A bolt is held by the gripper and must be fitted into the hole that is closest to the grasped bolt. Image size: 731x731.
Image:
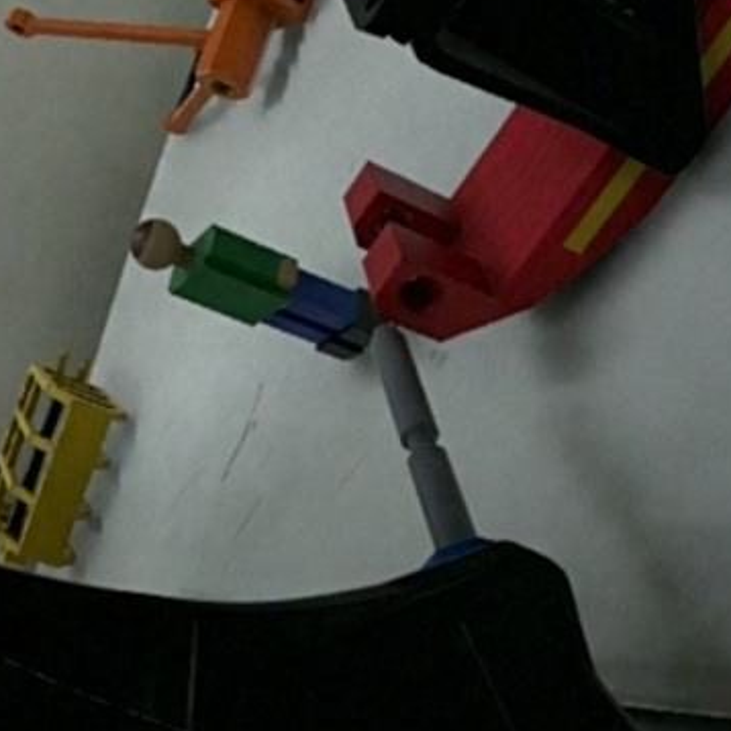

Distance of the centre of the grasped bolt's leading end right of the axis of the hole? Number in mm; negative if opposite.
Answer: -10.0

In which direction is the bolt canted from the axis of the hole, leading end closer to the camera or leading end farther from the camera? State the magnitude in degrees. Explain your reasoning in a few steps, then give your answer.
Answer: If it were straight, the bolt would be seen about 40° from end-on
It's seen about 39° from end-on
Its rear end leans 40 - 39 = 1° closer to the camera, so its leading end points farther from the camera
So: 1° farther

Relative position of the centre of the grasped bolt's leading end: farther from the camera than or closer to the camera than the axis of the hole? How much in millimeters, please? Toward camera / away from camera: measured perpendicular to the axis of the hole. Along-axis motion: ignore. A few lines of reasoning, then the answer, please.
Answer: Leading end at [384, 332], hole at [393, 226]
Gap along the axis ≈ 29.4 mm
Pushed straight in, it lands at [360, 258]
Its miss has a component of 19.4 px farther from the camera
Scale that way ≈ 3.41 px/mm
Offset = 19.4 / 3.41 = 5.7 mm
So: 5.7 mm farther
